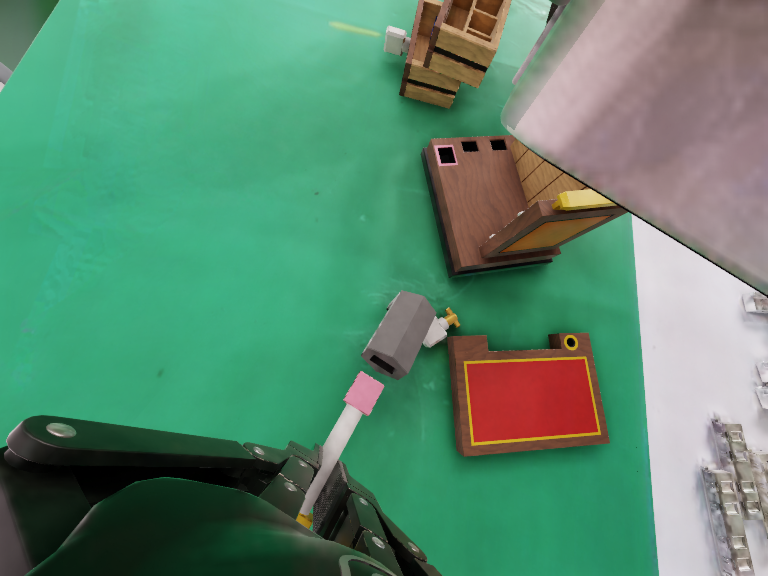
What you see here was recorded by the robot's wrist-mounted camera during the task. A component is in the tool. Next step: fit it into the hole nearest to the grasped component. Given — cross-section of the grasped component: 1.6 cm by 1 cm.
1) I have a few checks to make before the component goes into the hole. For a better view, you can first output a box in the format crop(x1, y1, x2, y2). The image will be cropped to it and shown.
crop(300, 300, 480, 480)
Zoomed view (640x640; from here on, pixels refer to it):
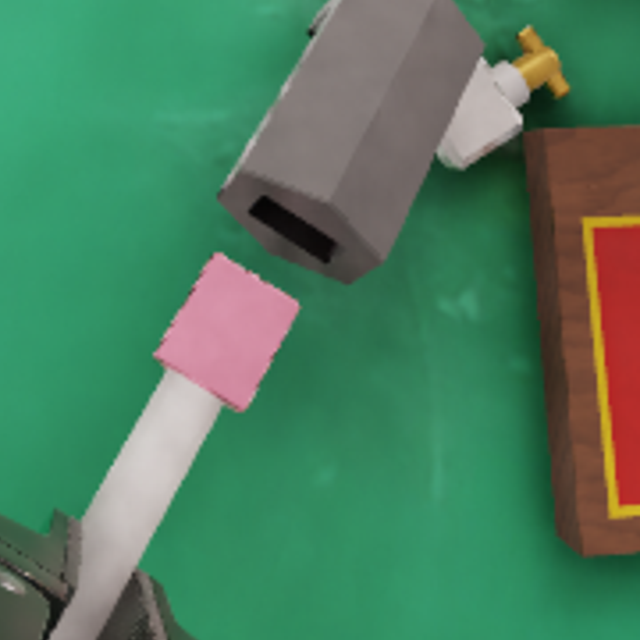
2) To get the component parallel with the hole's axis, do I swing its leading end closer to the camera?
No
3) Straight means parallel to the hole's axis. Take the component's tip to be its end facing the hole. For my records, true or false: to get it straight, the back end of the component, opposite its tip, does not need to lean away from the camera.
True
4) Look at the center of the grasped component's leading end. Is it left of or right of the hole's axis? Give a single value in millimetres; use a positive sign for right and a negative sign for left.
-2
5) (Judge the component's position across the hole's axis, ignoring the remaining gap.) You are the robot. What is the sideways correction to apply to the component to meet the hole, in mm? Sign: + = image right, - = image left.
+2 mm
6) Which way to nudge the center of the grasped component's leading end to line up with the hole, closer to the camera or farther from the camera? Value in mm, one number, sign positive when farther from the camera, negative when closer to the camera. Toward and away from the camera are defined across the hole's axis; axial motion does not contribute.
1
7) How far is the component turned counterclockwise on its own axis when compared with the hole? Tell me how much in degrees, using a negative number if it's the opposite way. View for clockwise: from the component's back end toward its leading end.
4.1
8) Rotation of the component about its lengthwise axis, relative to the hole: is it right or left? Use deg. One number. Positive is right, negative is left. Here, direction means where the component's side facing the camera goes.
-4.1
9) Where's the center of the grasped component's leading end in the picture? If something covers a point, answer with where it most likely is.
[254, 280]
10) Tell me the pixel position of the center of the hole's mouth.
[296, 230]
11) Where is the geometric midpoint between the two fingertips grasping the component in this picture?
[66, 612]
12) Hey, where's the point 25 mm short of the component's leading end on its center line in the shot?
[171, 429]
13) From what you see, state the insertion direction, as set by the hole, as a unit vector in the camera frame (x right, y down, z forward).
[0.45, -0.68, 0.58]
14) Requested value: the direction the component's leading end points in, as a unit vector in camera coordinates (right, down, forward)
[0.48, -0.76, 0.43]
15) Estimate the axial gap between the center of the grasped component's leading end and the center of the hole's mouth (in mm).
11
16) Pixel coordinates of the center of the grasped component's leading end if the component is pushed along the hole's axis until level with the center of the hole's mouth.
[285, 222]
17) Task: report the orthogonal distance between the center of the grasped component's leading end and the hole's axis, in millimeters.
2
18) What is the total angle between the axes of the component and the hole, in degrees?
9.9
